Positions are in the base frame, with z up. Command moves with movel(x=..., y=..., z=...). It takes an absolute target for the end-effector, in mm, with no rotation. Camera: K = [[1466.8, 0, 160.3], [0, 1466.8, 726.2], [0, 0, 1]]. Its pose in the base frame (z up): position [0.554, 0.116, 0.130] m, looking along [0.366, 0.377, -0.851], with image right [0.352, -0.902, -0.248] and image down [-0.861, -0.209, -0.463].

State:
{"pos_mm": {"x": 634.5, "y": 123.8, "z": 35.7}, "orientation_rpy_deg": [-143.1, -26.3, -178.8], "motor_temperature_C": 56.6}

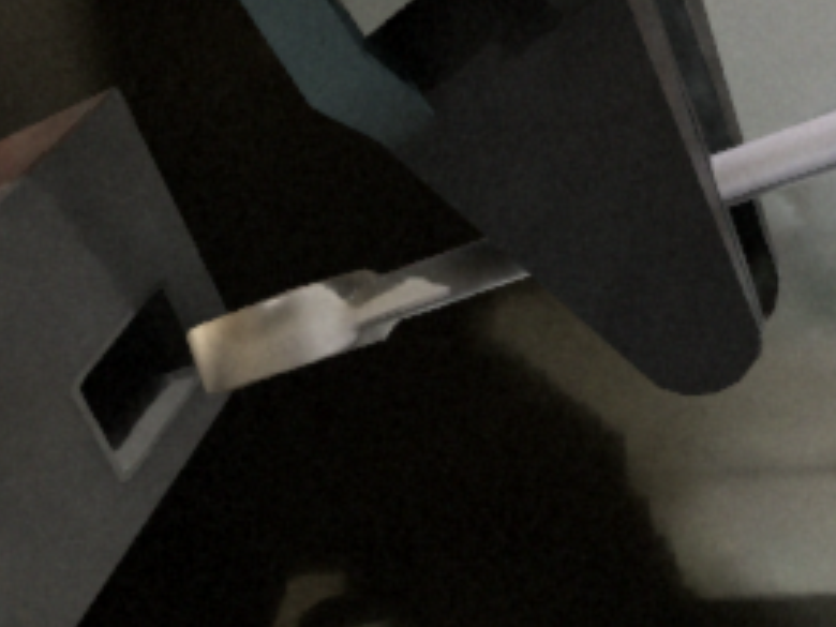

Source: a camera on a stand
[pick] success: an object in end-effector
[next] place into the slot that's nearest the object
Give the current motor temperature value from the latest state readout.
56.6 C
